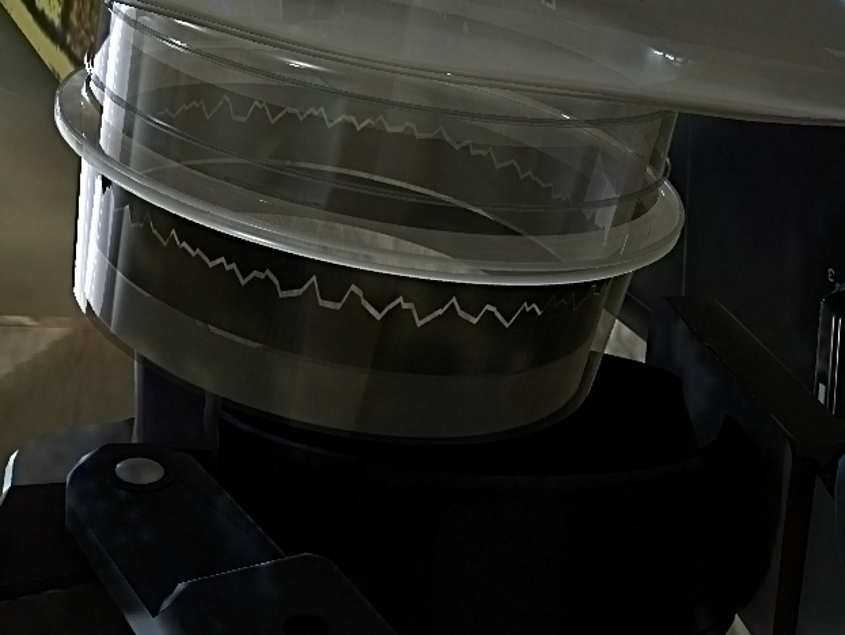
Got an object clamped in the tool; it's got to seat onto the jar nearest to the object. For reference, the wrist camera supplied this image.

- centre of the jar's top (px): (329, 307)
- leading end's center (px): (457, 391)
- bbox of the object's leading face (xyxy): [190, 331, 744, 478]
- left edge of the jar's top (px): (80, 247)
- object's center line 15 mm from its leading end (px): (453, 533)
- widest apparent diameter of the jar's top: 531 px
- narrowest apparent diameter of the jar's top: 213 px
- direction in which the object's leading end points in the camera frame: [0.01, -1.00, -0.09]
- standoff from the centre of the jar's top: 11.4 mm
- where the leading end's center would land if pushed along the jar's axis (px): (481, 290)
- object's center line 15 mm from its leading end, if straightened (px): (427, 517)
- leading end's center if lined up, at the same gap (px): (307, 415)
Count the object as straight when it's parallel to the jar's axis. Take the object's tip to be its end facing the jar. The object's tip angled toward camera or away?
away
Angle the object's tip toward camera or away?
toward
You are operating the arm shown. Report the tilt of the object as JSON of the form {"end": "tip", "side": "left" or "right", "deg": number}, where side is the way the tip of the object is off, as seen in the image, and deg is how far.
{"end": "tip", "side": "left", "deg": 11}
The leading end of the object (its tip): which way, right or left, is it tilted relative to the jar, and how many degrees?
Left, 11°
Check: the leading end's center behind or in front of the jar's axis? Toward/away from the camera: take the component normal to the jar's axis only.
behind
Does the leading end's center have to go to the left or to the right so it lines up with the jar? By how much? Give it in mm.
left, 13.8 mm
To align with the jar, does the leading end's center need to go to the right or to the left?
left
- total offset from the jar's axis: 19.0 mm
